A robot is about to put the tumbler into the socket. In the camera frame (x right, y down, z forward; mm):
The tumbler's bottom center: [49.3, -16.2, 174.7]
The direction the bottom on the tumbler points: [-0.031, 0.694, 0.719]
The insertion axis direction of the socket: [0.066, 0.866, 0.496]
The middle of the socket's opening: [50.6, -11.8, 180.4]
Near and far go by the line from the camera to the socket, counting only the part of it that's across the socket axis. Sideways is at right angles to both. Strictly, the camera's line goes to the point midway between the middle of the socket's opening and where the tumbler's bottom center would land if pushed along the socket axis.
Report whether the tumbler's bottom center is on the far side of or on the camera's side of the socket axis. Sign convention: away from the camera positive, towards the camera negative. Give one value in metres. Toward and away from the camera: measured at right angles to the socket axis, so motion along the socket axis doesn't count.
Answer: -0.0029
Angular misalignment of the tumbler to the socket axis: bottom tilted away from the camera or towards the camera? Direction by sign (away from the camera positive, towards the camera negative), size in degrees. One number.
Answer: 14
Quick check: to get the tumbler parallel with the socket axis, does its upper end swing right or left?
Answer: Left
